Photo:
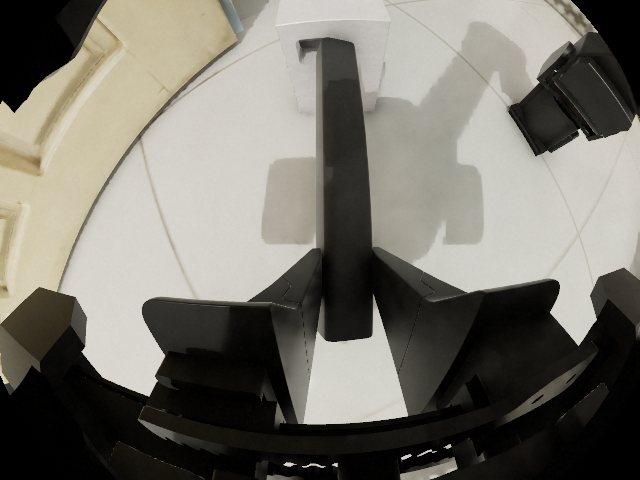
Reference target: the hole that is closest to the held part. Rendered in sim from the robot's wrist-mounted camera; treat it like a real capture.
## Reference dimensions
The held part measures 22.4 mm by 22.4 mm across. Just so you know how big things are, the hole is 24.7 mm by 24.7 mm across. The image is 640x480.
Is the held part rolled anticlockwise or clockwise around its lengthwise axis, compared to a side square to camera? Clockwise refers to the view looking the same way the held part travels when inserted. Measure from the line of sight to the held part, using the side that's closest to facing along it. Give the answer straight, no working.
clockwise
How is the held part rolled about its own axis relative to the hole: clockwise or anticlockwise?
clockwise
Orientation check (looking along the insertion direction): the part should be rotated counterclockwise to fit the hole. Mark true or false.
True
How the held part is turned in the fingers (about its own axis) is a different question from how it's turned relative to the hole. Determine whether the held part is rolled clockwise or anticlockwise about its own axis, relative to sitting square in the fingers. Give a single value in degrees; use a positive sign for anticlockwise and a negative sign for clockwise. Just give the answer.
-14.1
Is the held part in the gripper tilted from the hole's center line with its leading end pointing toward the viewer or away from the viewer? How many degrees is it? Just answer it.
0.8 degrees away
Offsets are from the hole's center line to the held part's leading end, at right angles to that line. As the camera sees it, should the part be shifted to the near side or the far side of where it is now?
the far side
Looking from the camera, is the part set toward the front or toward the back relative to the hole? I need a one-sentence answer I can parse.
It is set toward the front.
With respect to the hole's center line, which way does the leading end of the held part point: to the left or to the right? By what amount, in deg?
0.9 degrees right
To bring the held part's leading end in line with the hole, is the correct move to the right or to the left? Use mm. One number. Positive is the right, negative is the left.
-13.1
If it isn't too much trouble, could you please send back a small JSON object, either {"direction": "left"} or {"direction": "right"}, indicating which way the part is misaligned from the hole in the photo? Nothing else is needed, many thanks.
{"direction": "right"}
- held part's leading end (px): [334, 50]
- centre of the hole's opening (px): [315, 51]
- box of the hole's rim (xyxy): [294, 37, 334, 65]
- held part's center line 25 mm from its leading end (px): [336, 74]
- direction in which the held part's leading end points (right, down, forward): [-0.01, -0.99, 0.11]
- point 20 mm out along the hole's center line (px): [315, 69]
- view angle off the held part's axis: 38.4 degrees
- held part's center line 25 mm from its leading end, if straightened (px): [337, 74]
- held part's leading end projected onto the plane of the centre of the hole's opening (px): [334, 48]
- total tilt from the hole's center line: 1.2 degrees
